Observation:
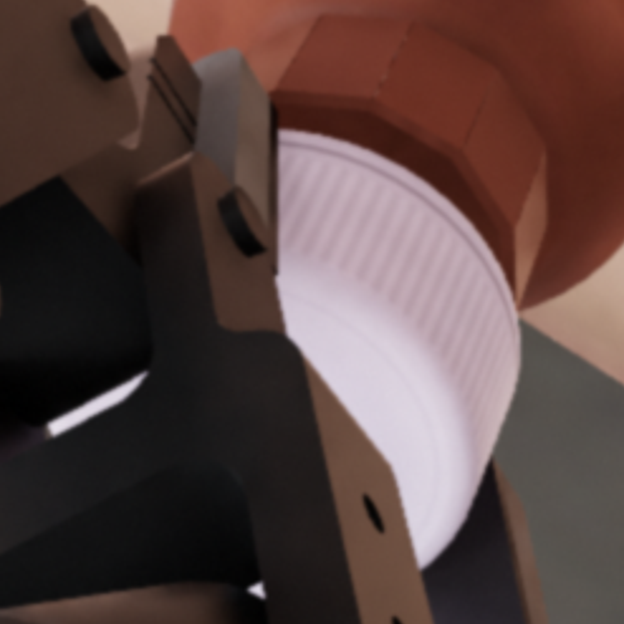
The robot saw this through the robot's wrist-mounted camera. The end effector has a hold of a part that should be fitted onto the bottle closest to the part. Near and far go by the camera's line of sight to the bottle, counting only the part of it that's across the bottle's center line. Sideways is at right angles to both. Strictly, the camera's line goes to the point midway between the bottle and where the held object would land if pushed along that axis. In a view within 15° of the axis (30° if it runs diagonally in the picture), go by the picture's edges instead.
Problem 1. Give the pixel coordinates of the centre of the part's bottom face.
(310, 308)

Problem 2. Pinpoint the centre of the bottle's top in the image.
(334, 252)

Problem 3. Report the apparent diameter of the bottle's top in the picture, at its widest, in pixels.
375

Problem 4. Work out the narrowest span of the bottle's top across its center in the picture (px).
295

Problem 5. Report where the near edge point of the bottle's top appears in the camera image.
(404, 112)

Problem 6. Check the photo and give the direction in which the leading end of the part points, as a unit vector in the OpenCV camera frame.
[0.26, -0.48, 0.84]

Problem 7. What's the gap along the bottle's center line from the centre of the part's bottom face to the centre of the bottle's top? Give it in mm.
2.1 mm

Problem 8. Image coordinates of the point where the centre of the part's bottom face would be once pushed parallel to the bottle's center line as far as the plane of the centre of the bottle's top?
(316, 295)

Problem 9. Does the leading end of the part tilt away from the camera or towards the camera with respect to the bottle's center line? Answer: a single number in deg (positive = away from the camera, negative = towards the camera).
-1

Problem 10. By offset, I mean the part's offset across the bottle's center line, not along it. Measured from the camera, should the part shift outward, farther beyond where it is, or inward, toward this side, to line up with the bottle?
Inward
